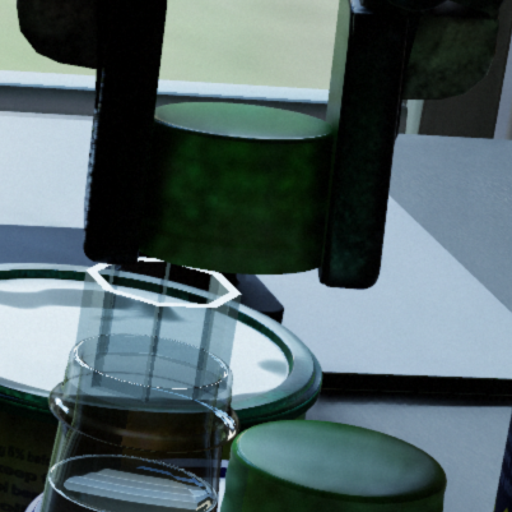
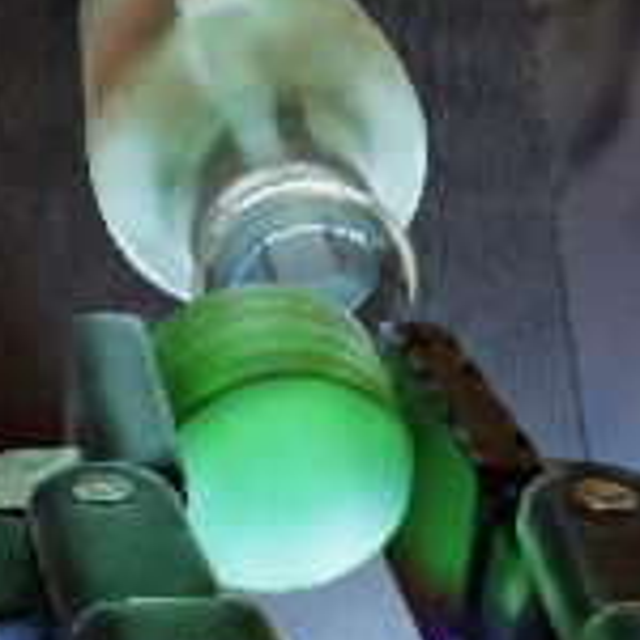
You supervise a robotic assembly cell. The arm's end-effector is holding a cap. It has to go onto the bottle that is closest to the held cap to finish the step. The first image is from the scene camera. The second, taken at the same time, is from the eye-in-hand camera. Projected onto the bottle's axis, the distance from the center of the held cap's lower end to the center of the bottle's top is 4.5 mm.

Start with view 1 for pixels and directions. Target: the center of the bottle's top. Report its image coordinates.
(164, 282)

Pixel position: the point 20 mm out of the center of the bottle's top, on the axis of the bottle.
(186, 137)

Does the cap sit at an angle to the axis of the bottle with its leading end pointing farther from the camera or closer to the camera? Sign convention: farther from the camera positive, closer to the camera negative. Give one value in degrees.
-5

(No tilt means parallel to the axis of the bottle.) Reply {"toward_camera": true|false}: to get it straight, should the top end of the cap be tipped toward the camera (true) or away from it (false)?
{"toward_camera": true}

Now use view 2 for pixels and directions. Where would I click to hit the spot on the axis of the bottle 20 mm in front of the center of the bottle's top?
(361, 440)

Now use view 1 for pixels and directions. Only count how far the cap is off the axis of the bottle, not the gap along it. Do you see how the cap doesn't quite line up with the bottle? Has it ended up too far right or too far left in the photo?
It's ended up too far right.

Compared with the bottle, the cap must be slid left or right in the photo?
Left

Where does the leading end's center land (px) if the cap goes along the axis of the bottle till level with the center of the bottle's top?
(224, 283)

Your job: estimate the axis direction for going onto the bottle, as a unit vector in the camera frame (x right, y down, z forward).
[-0.13, 0.93, 0.33]

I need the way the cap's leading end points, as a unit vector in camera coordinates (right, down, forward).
[-0.08, 0.97, 0.24]

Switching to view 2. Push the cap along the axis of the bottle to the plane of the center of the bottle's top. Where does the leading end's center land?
(248, 370)

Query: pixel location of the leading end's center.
(252, 389)

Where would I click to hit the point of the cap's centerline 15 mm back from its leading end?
(277, 471)

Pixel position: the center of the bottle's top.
(328, 351)

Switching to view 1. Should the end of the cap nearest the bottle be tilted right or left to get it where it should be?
left

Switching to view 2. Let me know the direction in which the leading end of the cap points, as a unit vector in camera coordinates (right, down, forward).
[0.00, -0.45, 0.89]

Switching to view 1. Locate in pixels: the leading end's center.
(229, 252)

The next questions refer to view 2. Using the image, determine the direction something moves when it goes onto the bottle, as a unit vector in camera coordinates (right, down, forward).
[0.05, -0.37, 0.93]

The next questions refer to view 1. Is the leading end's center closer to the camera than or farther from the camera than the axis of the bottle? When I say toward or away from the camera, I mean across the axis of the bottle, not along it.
Farther

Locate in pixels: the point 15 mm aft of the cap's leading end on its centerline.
(240, 140)

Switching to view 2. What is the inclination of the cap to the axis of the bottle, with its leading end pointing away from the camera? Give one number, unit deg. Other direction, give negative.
-6

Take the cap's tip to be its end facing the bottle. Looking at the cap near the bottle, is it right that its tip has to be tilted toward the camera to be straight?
No
